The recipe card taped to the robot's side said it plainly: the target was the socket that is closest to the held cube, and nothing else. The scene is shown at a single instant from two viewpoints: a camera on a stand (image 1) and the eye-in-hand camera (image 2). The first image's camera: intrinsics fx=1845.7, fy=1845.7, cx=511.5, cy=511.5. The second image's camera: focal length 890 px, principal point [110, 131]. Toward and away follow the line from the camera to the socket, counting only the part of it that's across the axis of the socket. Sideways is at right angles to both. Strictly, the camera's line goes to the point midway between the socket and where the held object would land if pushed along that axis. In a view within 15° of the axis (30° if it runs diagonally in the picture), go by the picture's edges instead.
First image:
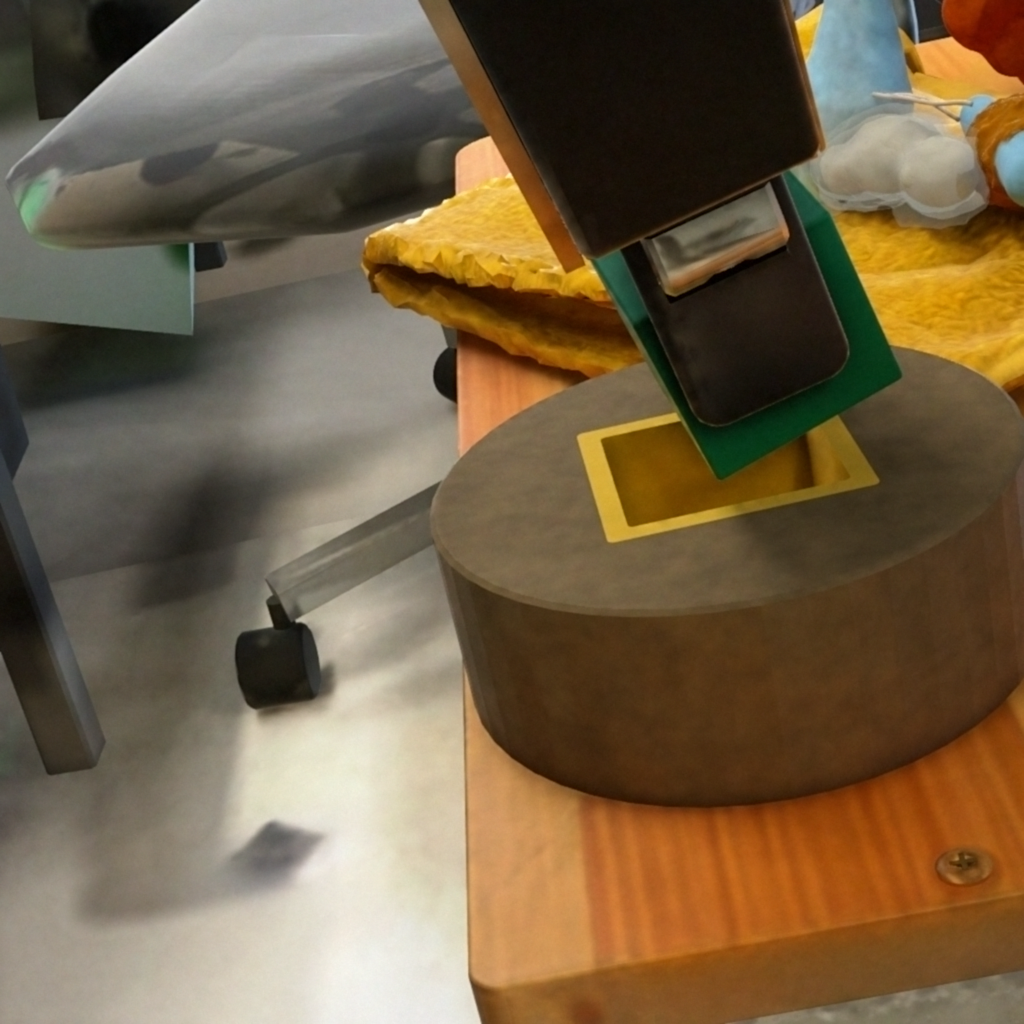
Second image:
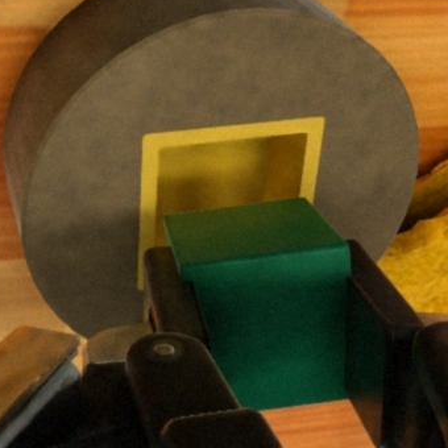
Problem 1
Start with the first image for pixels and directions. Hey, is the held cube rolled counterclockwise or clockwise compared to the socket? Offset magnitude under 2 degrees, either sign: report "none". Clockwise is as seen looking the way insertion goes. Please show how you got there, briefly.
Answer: Across its leading end, its midline runs from [687, 432] to [865, 331]
Matched to the socket, that would run from [685, 428] to [868, 335]
So it's rolled about 5° counterclockwise
So: counterclockwise
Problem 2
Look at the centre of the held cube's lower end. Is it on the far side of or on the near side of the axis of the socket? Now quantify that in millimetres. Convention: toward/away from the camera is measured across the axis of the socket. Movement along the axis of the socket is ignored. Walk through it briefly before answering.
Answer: The first image: leading end at [776, 382], socket at [718, 457]
The second image: leading end at [240, 272], socket at [228, 205]
Let g be the gap along the axis, d the offset away from the first image's camera, and s the offset to the right in the first image
s ≈ 9.9 mm
In the first image it looks 9.3 mm out along the axis: 0.9 g + 0.43 d - 0.01 s = 9.3
In the second image it looks -5.2 mm across the axis (right is positive): 0.79 d - 0.62 s = -5.2
Solving: g = 9.9 mm, d = 1.2 mm
So: far side, 1.2 mm
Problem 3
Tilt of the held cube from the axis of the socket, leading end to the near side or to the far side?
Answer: far side
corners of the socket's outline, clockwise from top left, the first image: [599, 438], [800, 393], [851, 478], [628, 527]
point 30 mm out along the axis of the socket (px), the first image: [686, 266]
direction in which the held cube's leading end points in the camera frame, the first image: [0.45, 0.69, 0.57]
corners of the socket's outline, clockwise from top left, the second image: [158, 147], [308, 132], [291, 257], [152, 276]
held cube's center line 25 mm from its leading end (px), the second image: [266, 324]
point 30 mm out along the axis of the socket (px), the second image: [284, 295]
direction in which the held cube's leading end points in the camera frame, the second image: [-0.04, -0.21, 0.98]
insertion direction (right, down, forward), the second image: [-0.22, -0.47, 0.85]
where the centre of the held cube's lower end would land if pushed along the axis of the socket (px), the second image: [224, 244]
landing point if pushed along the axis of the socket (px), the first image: [785, 443]
